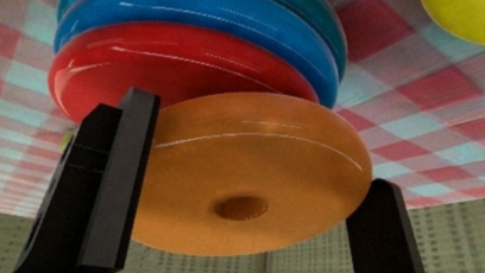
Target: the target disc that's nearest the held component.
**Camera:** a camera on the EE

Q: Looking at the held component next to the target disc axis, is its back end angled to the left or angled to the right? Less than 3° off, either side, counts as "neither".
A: Right
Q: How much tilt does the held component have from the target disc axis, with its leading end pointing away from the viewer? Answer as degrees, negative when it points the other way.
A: 16
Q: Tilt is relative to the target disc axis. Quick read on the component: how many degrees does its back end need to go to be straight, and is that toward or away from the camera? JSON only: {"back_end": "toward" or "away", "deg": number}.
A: {"back_end": "away", "deg": 16}
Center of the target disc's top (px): (188, 128)
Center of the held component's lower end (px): (240, 172)
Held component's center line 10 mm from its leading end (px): (241, 200)
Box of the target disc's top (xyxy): [48, 55, 313, 169]
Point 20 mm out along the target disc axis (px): (174, 183)
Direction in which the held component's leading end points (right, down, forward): [-0.11, -0.66, 0.74]
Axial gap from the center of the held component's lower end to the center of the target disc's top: 14.0 mm
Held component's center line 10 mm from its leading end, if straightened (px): (236, 202)
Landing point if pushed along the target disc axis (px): (245, 135)
